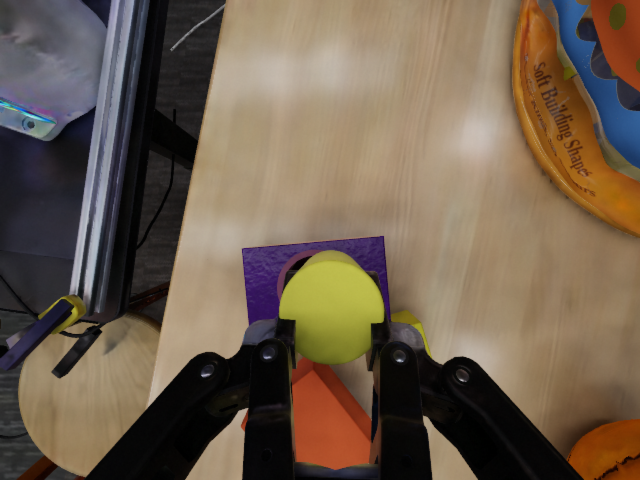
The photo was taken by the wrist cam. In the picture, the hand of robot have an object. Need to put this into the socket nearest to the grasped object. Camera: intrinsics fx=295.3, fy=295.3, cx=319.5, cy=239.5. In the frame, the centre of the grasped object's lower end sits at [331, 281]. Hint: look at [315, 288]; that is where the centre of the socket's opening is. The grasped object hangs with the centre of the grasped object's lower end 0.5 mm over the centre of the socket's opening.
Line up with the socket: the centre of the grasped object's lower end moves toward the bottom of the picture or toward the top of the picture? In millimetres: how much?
4.2 mm down
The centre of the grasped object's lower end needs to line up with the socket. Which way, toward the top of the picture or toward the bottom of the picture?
down
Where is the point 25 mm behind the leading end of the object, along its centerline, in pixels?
[331, 288]
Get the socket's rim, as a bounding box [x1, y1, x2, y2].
[283, 256, 347, 320]
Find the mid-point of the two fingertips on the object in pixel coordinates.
[331, 283]
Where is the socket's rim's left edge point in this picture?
[283, 287]
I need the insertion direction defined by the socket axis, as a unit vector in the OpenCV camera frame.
[0.02, -0.02, 1.00]
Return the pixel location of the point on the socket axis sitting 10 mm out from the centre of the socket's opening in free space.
[314, 291]
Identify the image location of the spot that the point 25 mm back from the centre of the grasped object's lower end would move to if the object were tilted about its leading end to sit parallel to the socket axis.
[331, 288]
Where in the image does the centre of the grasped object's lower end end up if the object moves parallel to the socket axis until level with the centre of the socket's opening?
[331, 281]
